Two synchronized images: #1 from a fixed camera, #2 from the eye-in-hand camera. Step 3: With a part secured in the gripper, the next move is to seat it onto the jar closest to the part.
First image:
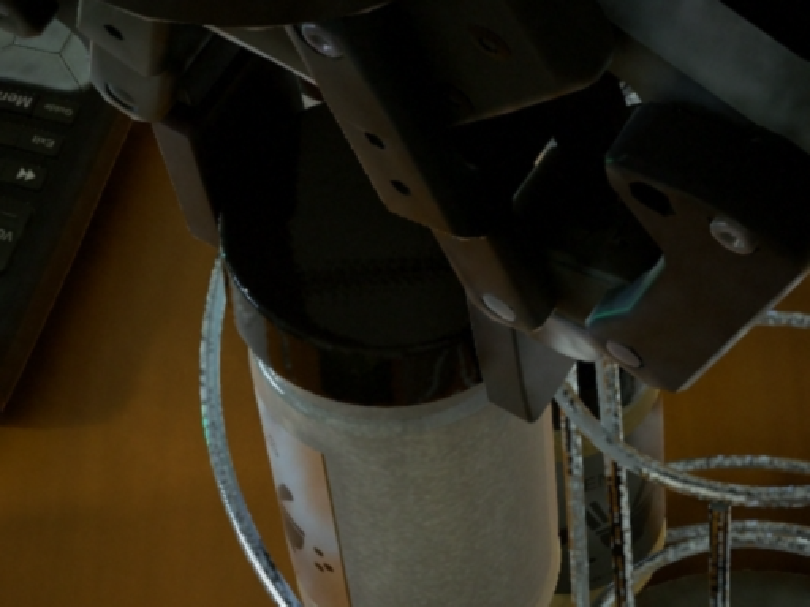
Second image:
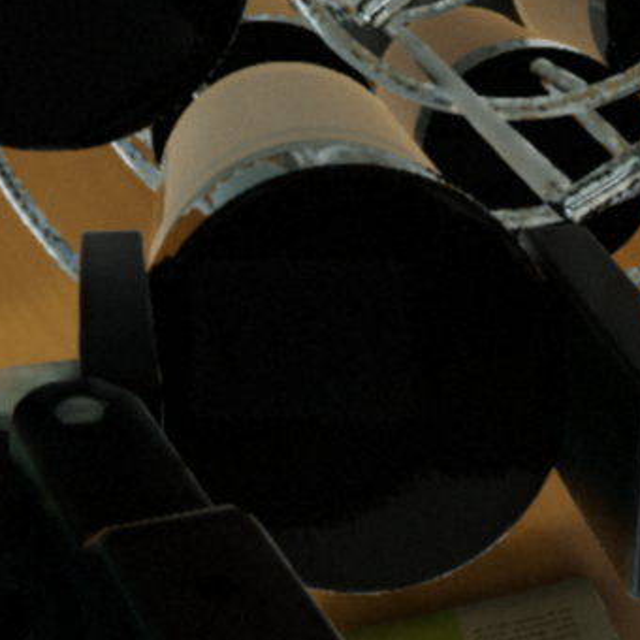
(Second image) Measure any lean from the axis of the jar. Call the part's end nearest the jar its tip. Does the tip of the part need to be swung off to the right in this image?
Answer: Yes.

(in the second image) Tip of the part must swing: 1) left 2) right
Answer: 2

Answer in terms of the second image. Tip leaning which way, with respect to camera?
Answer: Away from the camera.

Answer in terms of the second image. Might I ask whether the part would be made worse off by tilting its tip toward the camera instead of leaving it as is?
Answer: No

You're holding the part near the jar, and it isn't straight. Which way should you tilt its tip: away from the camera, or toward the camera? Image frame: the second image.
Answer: toward
